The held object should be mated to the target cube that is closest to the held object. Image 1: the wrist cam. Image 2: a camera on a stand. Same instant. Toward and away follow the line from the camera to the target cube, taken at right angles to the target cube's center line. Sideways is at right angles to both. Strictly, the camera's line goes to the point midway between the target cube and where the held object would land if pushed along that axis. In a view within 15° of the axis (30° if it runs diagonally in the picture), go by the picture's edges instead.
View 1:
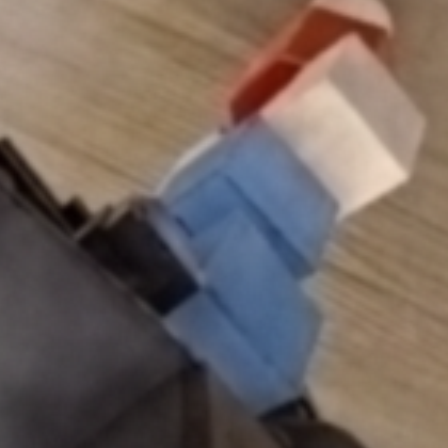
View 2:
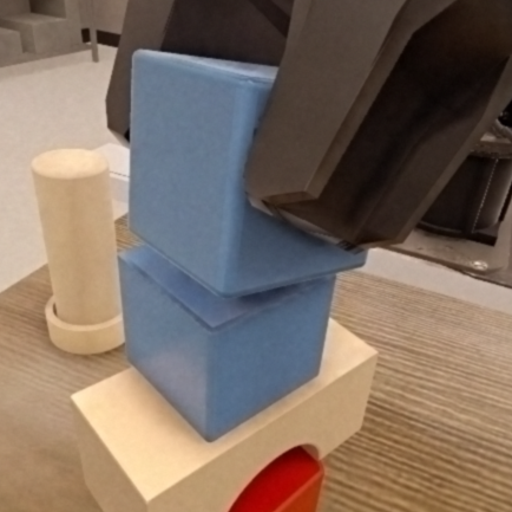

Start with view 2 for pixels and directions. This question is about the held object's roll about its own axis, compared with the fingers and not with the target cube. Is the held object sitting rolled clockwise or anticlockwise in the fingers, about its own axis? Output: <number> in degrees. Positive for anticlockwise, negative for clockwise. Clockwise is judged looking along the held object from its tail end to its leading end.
0
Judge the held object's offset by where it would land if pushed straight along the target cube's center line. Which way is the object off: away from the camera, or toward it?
toward
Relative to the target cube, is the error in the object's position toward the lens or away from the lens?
Toward the lens
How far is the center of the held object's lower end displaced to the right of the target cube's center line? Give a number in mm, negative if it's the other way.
3.4
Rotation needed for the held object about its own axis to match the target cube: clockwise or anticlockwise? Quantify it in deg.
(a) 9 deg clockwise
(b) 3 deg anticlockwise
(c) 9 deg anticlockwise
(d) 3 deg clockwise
b
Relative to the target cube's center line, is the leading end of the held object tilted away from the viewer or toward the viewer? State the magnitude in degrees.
toward, 9 deg
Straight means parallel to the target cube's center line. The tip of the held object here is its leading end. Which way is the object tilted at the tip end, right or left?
Left
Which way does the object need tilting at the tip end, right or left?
Right
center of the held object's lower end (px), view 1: x=227, y=297
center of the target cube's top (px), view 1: x=219, y=254
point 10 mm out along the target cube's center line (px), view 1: x=203, y=282
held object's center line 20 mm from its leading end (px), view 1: x=199, y=348
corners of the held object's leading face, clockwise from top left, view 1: x=130, y=278, x=241, y=205, x=328, y=317, x=214, y=379
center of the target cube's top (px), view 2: x=228, y=262
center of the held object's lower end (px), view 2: x=247, y=250
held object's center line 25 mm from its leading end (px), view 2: x=266, y=99
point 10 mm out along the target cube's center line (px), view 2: x=230, y=214
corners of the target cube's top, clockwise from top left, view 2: x=113, y=250, x=241, y=211, x=340, y=273, x=210, y=335
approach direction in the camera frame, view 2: [-0.11, 0.83, 0.54]
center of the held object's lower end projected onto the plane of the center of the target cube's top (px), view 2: x=245, y=281
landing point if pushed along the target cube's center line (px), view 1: x=236, y=279
